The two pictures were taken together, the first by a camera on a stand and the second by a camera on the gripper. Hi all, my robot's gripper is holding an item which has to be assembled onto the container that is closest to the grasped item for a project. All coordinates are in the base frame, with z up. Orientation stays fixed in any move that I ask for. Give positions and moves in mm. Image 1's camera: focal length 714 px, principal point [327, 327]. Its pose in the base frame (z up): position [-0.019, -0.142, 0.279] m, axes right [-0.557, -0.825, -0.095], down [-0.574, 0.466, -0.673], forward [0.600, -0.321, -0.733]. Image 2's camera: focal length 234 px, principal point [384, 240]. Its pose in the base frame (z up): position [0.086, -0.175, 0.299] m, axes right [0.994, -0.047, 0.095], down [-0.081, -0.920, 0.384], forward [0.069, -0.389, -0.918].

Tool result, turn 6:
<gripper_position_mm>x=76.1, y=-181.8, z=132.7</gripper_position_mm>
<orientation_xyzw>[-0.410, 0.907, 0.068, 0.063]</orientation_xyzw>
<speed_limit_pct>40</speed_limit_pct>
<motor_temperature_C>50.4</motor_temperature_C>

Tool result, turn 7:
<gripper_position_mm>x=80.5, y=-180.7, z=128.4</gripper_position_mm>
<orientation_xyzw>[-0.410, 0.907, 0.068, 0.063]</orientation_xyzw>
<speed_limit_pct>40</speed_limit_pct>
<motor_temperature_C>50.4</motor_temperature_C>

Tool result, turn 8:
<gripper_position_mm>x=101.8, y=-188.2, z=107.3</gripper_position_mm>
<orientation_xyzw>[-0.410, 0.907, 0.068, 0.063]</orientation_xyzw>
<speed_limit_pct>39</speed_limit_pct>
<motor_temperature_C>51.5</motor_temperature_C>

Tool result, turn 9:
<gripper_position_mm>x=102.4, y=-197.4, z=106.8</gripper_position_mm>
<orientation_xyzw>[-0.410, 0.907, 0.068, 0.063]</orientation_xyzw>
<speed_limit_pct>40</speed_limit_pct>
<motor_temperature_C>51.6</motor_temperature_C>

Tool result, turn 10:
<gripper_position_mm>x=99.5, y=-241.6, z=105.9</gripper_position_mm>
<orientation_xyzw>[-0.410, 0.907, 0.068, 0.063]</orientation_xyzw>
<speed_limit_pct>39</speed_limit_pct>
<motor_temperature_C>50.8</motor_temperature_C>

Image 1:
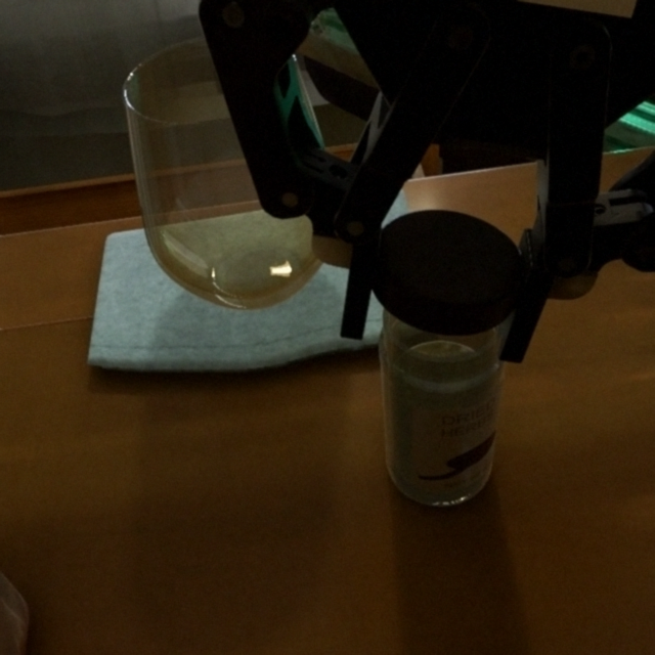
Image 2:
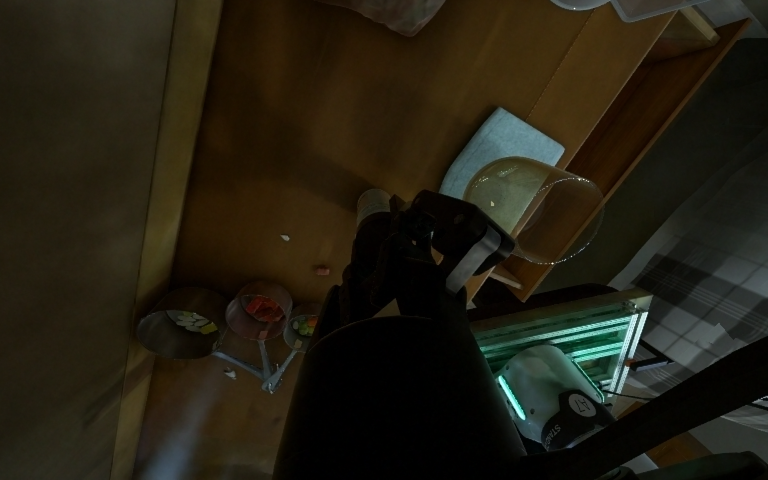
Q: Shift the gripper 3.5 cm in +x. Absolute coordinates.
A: x=134.5, y=-241.6, z=105.9
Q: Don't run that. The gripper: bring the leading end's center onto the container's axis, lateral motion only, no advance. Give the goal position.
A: x=99.0, y=-242.2, z=105.9
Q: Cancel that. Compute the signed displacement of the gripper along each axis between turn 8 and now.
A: x=-2.3, y=-53.4, z=-1.4
